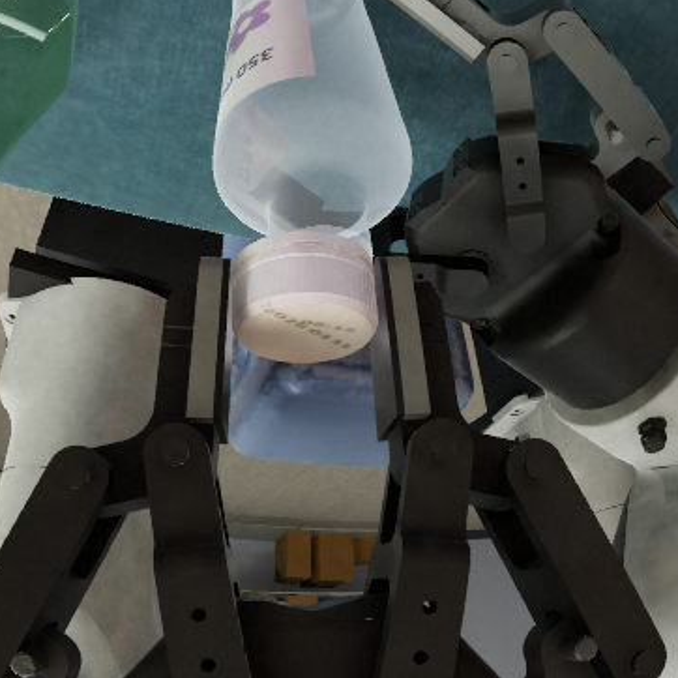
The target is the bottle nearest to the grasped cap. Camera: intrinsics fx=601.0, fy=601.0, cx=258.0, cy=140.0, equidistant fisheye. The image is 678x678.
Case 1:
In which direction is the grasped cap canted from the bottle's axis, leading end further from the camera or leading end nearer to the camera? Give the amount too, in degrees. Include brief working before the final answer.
If it were straight, the grasped cap would be seen about 52° from end-on
It's seen about 57° from end-on
Its tail end leans 57 - 52 = 5° further from the camera, so its leading end points nearer to the camera
Answer: 5° nearer
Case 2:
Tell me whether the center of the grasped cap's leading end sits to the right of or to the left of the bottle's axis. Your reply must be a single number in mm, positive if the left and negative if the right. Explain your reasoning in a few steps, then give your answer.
Leading end at [302, 271], bottle at [320, 260]
Gap along the axis ≈ 3.3 mm
Pushed straight on, it lands at [302, 260]
Its miss has a component of 18.3 px to the left
Scale that way ≈ 4.21 px/mm
Offset = 18.3 / 4.21 = 4.3 mm
Answer: +4.3
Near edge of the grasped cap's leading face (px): [299, 229]
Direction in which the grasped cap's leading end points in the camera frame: [0.02, -0.71, 0.71]
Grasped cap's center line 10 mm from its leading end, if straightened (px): [303, 306]
